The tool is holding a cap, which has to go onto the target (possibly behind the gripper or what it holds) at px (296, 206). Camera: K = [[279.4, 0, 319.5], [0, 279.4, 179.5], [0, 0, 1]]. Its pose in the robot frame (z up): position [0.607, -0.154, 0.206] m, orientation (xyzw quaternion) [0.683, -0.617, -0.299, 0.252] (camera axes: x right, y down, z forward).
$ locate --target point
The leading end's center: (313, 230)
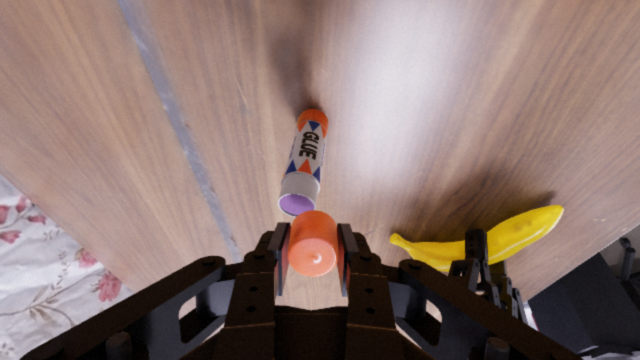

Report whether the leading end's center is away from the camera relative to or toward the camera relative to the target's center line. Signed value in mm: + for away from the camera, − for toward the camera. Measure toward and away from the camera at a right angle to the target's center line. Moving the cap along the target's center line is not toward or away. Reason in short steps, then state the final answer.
Leading end at (313, 230), target at (296, 206)
Gap along the axis ≈ 18.1 mm
Pushed straight on, it lands at (317, 206)
Its miss has a component of 3.3 px toward the camera
Scale that way ≈ 0.97 px/mm
Offset = 3.3 / 0.97 = 3.4 mm
Answer: -3.4

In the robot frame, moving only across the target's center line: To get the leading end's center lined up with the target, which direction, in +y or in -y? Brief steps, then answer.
Move right ≈ -12.9 mm, along [-0.08, -1.00, 0.00]
Move away from the camera ≈ 3.4 mm, along [-1.00, 0.08, 0.00]
y: -12.9 × -1.0 + 3.4 × 0.08 = 13.2 mm
Answer: +y

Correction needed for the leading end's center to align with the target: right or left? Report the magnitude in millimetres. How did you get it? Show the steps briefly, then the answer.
Leading end at (313, 230), target at (296, 206)
Gap along the axis ≈ 18.1 mm
Pushed straight on, it lands at (317, 206)
Its miss has a component of 20.2 px right
Scale that way ≈ 1.57 px/mm
Offset = 20.2 / 1.57 = 12.9 mm
Answer: 12.9 mm left

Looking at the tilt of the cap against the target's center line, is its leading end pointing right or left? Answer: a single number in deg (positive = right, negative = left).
-2

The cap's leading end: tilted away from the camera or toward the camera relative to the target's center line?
away

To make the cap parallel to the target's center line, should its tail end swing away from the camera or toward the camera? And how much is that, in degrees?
22° away

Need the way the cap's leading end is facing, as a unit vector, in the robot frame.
[-0.37, 0.07, -0.93]

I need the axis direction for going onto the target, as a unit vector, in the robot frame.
[0.00, 0.00, -1.00]

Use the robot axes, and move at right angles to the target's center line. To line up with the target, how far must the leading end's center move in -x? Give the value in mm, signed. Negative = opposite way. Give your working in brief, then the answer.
Move right ≈ -12.9 mm, along [-0.08, -1.00, 0.00]
Move away from the camera ≈ 3.4 mm, along [-1.00, 0.08, 0.00]
x: -12.9 × -0.08 + 3.4 × -1.0 = -2.4 mm
Answer: 2.4

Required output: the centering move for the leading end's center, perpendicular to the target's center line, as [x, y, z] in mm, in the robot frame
[-2.4, 13.1, 0.0]
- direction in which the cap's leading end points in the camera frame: [0.00, -0.41, 0.91]
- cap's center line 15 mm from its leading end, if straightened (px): (310, 252)
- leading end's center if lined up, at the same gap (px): (291, 229)
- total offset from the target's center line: 13.4 mm
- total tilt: 22°
